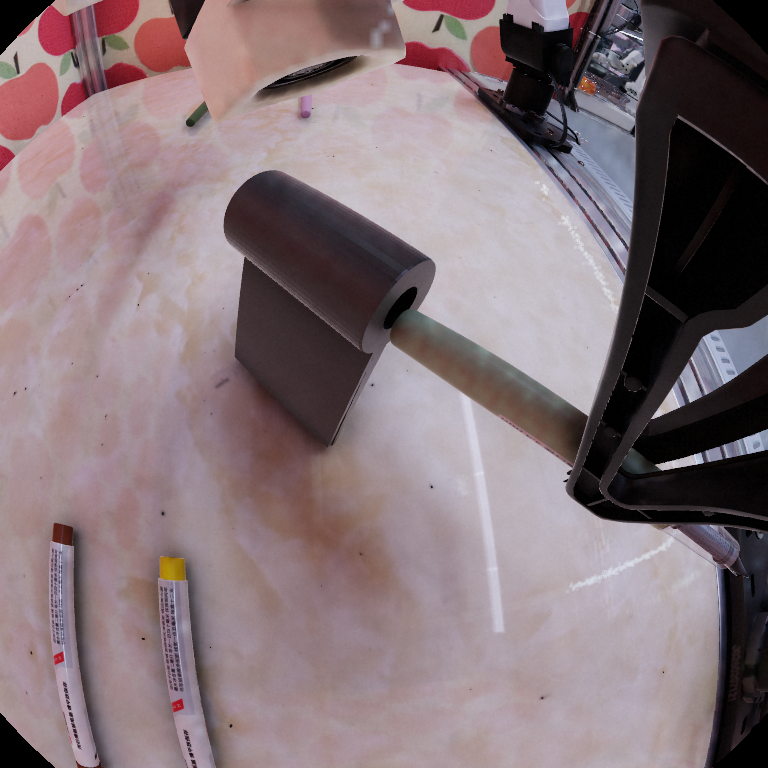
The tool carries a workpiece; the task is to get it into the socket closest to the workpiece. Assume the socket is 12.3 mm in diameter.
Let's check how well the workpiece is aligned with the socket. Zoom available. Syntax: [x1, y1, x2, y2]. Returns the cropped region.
[290, 210, 540, 460]
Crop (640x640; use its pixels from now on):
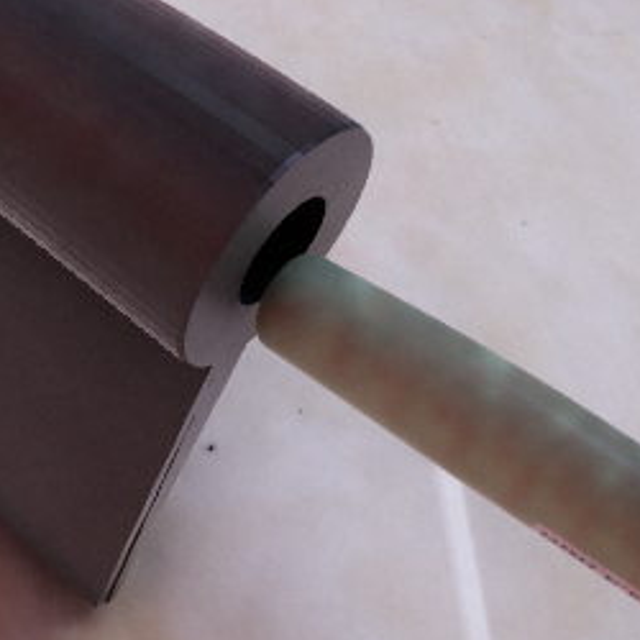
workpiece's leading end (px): [278, 292]
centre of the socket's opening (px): [283, 251]
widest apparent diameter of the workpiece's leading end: 105 px
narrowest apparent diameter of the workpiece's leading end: 34 px
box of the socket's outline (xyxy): [239, 196, 326, 305]
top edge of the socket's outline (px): [324, 198]
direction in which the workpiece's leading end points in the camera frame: [-0.80, -0.54, 0.27]
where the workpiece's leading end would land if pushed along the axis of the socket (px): [264, 281]
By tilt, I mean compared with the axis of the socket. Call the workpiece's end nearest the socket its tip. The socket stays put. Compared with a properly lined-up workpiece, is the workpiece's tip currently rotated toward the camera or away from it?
The tip is rotated 3° away from the camera.
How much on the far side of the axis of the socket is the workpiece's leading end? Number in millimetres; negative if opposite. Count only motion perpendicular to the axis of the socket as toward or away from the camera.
0.9
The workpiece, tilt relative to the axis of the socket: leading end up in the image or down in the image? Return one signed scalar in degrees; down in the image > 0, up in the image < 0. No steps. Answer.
6
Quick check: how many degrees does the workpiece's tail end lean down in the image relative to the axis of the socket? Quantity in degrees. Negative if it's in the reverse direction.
-6
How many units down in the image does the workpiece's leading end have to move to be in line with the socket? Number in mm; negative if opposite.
-3.3
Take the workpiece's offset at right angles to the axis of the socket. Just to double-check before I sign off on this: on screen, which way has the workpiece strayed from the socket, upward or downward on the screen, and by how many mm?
Downward, 3.3 mm
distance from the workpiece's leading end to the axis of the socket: 3.4 mm
